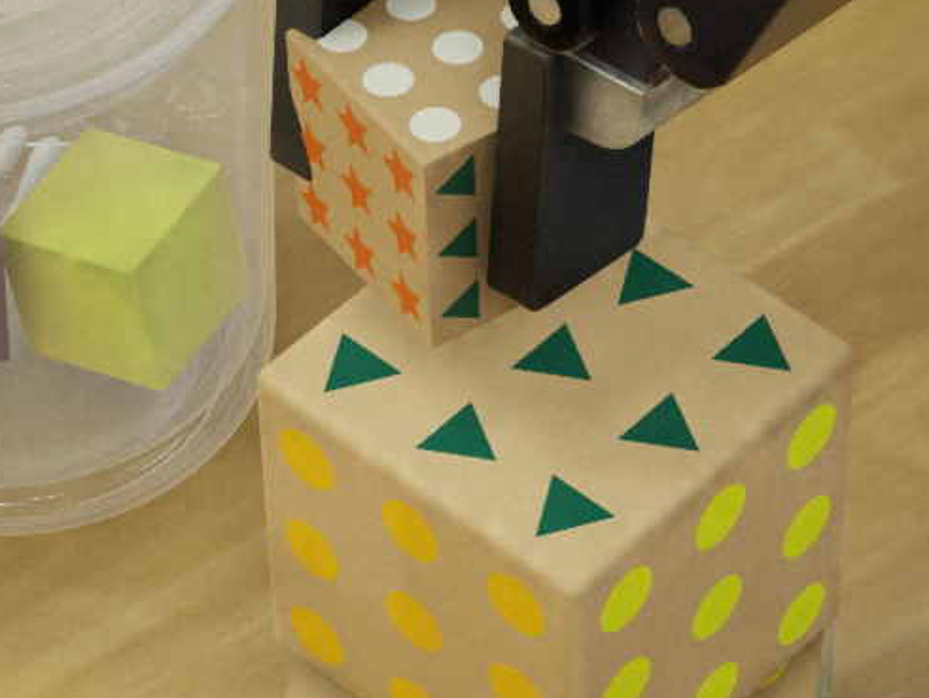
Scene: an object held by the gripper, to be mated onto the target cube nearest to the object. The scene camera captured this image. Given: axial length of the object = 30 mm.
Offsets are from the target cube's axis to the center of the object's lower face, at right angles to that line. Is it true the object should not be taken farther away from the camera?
Yes

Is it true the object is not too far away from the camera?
No

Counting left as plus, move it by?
-11.2 mm

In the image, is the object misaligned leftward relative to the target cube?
Yes

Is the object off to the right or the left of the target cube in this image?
The left

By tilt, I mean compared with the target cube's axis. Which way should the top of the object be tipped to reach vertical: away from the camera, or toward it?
toward

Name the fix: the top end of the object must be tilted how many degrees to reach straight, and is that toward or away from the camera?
4 degrees toward the camera

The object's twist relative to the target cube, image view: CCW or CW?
CW

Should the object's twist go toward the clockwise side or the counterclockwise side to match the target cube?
counterclockwise

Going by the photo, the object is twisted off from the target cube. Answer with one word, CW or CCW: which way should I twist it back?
CCW

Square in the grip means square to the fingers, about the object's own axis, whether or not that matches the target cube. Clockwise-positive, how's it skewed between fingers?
+14°
